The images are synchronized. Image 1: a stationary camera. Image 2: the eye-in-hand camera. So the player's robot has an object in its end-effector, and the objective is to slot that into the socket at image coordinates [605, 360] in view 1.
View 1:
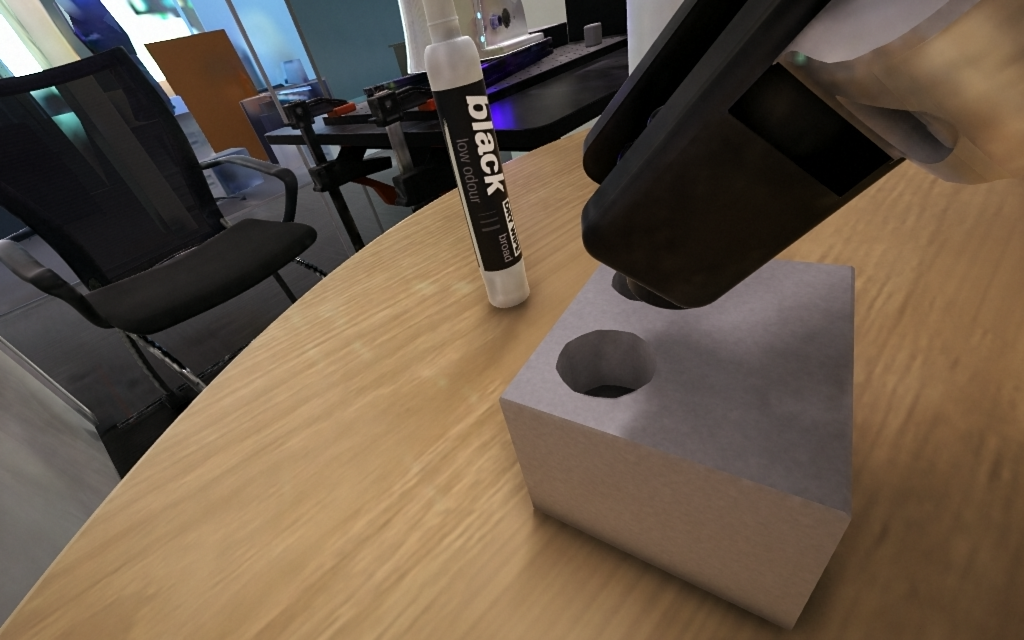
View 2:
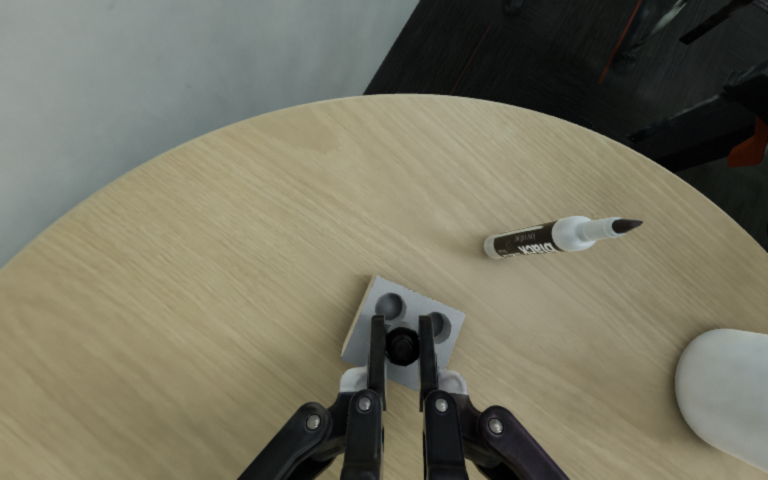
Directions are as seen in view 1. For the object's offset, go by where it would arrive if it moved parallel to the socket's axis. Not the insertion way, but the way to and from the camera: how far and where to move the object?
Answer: 5.2 mm closer to the camera

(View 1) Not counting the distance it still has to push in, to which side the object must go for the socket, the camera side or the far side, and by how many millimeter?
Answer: To the camera side, 5.2 mm.

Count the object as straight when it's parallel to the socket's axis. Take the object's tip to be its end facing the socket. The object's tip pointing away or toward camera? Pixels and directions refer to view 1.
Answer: away

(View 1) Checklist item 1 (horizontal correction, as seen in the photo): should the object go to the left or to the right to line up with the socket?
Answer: Left

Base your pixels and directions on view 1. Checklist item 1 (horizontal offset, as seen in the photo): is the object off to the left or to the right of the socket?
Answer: Right
